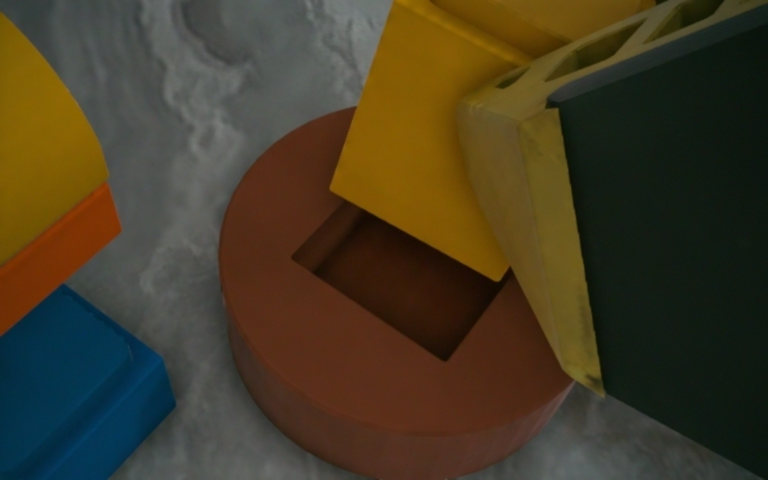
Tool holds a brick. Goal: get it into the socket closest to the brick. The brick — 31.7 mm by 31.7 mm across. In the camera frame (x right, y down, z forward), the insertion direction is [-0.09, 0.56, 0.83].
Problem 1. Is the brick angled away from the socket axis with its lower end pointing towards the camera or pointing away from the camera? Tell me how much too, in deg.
towards, 7°
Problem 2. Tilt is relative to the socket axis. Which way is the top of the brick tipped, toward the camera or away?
away
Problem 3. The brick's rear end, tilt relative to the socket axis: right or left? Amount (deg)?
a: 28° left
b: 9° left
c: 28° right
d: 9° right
d
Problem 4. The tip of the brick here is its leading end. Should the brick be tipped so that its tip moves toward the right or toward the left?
Its tip should move toward the right.
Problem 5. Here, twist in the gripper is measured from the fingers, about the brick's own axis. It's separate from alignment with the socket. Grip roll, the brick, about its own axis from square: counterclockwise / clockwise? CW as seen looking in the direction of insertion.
counterclockwise
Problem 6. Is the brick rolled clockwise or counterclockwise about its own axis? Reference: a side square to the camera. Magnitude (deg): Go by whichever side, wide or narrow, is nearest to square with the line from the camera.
clockwise, 4°
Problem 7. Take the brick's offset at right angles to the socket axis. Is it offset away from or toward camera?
Away
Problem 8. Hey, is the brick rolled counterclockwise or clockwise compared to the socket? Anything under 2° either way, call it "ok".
counterclockwise
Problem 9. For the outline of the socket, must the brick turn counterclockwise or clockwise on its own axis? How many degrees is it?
clockwise, 10°
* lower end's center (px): [447, 179]
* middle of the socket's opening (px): [419, 245]
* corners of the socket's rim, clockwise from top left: [396, 146], [542, 234], [445, 363], [289, 257]
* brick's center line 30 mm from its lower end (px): [512, 46]
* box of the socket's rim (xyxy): [289, 146, 542, 363]
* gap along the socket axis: 9 mm
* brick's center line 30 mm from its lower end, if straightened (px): [477, 52]
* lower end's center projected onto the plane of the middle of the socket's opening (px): [440, 208]
